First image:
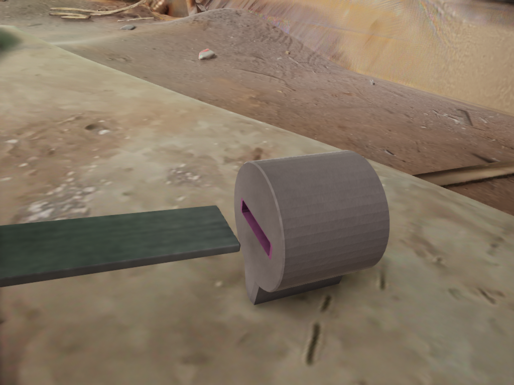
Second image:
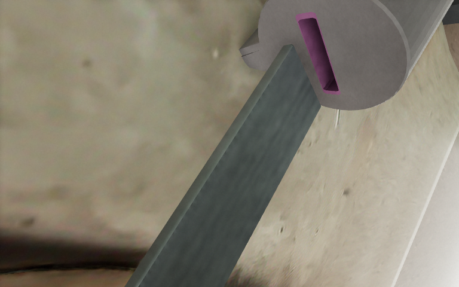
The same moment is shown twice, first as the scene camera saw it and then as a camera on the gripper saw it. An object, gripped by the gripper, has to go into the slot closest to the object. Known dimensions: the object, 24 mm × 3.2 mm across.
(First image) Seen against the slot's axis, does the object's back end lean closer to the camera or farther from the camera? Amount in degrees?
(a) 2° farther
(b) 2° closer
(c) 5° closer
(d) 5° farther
c
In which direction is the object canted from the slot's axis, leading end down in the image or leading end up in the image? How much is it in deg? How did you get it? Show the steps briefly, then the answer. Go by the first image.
Leading end at (228, 227)
50 mm back along its center line: (66, 246)
If it were straight, that would be at (67, 254)
The difference has a component of 8.2 px up in the image
At about 3.42 px/mm, that's 8.2 / 3.42 = 2.4 mm
Its back end leans asin(2.4 / 50) = 3° that way, so its leading end points down in the image
So: 3° down
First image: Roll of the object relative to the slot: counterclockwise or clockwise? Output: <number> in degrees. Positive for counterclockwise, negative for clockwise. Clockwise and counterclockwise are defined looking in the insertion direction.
1
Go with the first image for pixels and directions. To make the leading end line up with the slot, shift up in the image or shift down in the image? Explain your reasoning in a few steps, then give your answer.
Leading end at (228, 227), slot at (255, 226)
Gap along the axis ≈ 9.5 mm
Pushed straight in, it lands at (253, 222)
Its miss has a component of 4.2 px up in the image
Scale that way ≈ 2.88 px/mm
Offset = 4.2 / 2.88 = 1.5 mm
So: Down
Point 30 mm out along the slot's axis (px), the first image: (168, 241)
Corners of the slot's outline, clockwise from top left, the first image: (242, 199), (270, 243), (269, 257), (241, 211)
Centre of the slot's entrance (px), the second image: (320, 58)
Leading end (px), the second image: (304, 77)
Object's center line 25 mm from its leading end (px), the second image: (262, 149)
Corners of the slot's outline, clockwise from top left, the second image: (297, 20), (315, 17), (339, 91), (323, 90)
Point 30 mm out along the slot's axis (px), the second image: (263, 134)
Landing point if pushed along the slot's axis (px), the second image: (321, 55)
